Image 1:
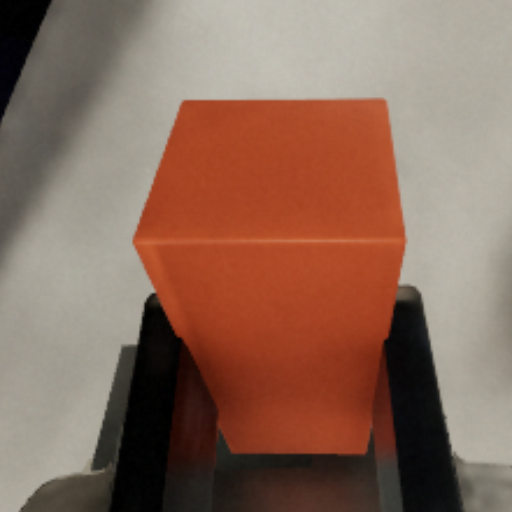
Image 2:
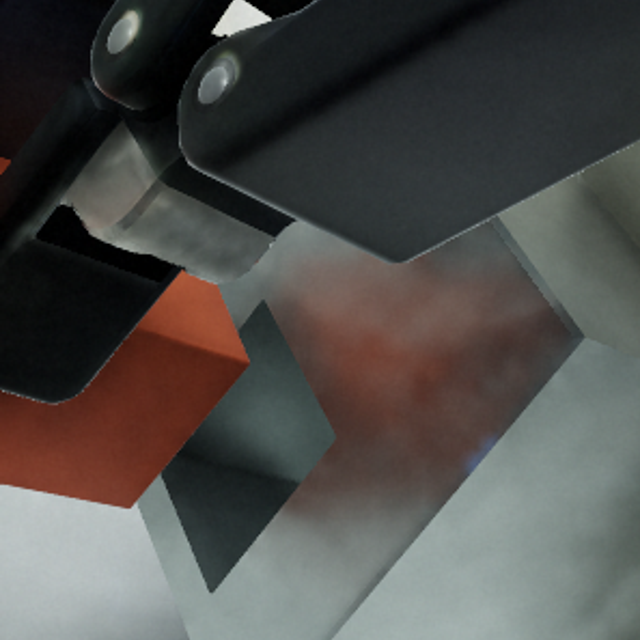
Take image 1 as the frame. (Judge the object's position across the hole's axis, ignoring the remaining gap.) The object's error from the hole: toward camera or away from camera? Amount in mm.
Toward camera, 3.1 mm.
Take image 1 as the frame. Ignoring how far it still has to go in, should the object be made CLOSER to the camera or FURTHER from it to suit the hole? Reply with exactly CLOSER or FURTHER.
FURTHER
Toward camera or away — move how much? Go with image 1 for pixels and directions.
3.1 mm away from the camera.
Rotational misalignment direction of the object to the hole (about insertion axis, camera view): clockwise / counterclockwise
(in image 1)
clockwise
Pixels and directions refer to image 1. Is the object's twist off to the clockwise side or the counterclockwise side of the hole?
clockwise
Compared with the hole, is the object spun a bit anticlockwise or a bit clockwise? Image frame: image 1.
clockwise
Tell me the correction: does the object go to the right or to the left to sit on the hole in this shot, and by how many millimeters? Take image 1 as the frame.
To the left, 12.5 millimeters
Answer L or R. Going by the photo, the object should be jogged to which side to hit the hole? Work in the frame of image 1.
L
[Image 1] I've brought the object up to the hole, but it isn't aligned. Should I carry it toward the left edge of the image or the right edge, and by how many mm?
The left edge, 12.5 mm
